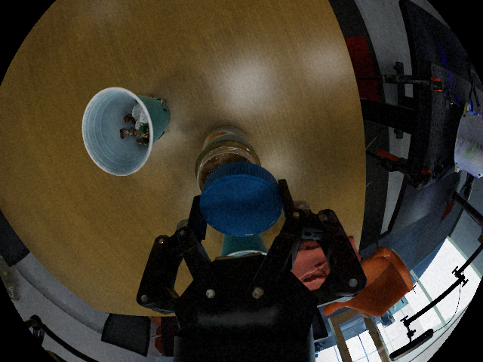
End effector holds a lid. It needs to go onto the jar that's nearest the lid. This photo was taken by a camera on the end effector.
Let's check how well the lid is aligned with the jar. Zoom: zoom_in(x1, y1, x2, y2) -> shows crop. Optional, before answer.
zoom_in(160, 120, 290, 250)
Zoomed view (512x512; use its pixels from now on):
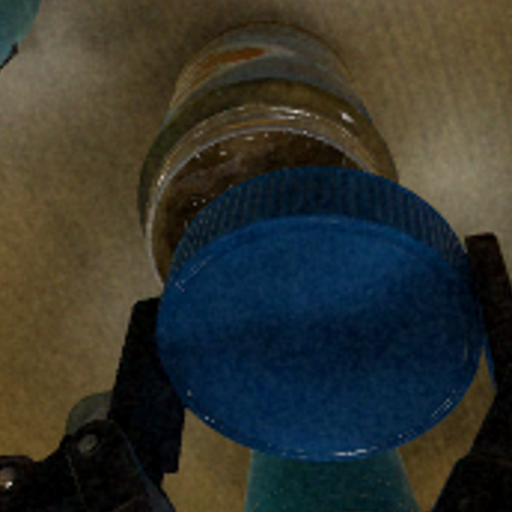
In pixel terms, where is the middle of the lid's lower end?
(320,302)
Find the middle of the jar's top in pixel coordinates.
(270,245)
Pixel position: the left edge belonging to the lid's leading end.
(171,306)
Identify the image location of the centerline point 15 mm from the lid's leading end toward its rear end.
(318,344)
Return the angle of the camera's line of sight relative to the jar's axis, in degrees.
28°
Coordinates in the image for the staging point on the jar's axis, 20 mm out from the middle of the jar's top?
(272,286)
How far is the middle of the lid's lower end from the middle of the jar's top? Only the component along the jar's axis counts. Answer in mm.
18.2 mm
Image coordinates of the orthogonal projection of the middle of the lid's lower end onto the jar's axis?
(272,282)
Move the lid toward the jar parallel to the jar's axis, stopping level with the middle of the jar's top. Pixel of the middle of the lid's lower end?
(314,264)
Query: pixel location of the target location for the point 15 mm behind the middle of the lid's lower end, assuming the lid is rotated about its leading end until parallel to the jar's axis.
(325,339)
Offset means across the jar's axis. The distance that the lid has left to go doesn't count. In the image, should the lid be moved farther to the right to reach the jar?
No
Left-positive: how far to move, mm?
10.7 mm
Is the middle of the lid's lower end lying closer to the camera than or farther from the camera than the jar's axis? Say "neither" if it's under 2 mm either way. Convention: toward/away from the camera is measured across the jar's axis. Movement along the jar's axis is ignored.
farther
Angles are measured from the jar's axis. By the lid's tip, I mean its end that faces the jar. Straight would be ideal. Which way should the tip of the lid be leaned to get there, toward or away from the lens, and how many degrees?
Away from the lens, 5°
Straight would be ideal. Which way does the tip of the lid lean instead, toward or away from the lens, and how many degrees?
Toward the lens, 5°
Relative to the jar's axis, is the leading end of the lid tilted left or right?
right
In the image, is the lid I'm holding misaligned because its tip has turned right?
Yes
